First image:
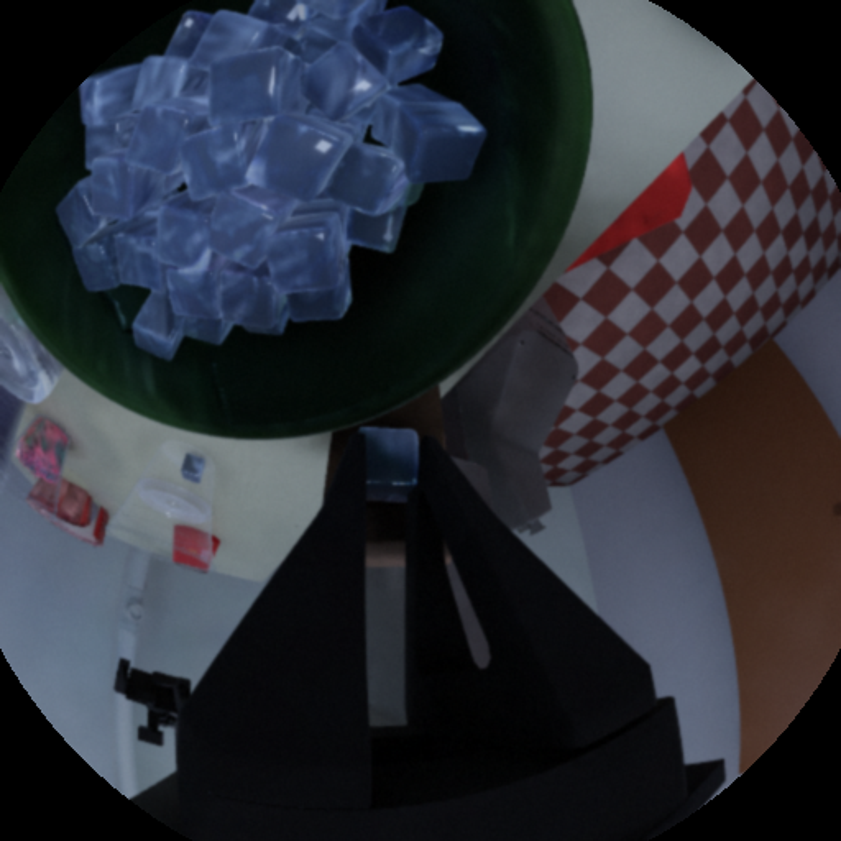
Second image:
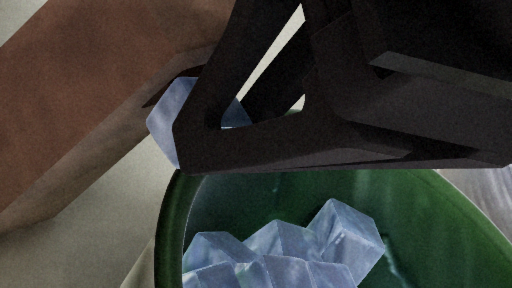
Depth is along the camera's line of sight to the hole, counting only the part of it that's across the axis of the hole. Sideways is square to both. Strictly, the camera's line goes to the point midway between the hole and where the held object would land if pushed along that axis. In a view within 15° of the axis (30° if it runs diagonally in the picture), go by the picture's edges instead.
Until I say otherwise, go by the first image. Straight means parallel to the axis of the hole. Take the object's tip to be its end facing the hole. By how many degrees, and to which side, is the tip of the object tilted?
9.4° to the left
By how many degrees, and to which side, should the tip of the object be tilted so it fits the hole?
9.4° to the right
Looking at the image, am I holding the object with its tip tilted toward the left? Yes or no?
Yes
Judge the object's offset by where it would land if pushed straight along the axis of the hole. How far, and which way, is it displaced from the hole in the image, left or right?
3 mm right
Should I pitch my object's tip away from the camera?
No.
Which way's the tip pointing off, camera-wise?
Away from the camera.
